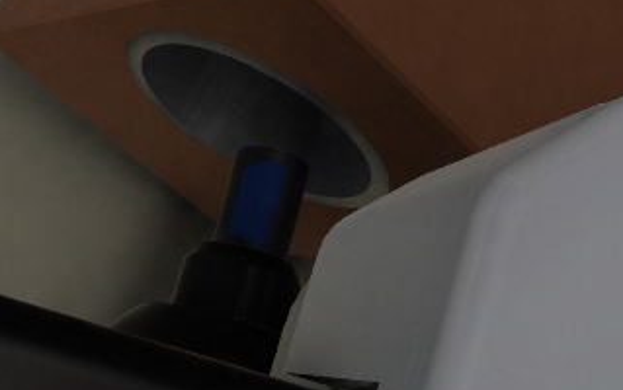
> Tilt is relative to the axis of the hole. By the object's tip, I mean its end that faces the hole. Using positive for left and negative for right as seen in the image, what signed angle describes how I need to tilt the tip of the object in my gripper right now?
-14°

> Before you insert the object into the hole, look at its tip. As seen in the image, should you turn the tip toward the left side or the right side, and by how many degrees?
The right side, 14 degrees

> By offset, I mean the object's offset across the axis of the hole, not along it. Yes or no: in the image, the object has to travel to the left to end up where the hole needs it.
Yes

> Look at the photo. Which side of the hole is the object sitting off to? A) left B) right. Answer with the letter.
B
